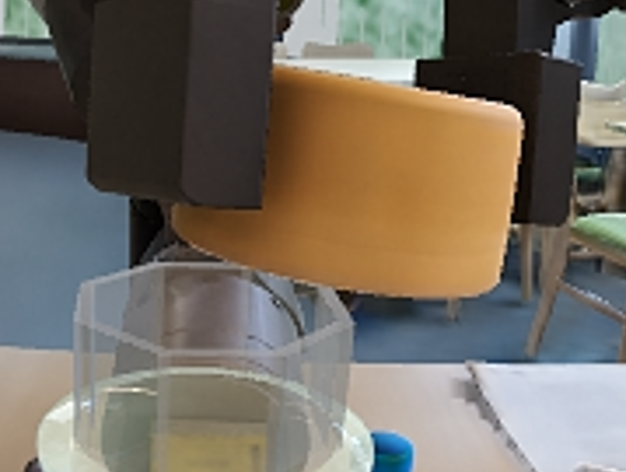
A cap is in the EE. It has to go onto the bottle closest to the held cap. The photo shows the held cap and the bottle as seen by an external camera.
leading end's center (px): [334, 251]
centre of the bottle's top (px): [211, 302]
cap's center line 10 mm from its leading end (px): [352, 147]
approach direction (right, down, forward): [-0.03, 0.97, 0.23]
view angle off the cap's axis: 79 degrees
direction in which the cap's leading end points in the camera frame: [-0.15, 0.98, 0.15]
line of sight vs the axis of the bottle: 70 degrees
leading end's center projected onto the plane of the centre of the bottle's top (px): [331, 289]
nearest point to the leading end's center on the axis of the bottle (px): [212, 262]

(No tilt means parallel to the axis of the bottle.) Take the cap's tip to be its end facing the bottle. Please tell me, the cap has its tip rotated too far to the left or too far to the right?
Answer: Too far to the left.

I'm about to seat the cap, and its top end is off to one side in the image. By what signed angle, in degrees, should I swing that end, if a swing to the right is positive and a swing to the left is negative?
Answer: -6°

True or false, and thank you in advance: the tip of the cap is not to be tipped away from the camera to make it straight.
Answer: False

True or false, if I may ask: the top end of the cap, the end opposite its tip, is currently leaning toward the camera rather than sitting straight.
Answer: False

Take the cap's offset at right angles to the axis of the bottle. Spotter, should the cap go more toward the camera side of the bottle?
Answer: Yes
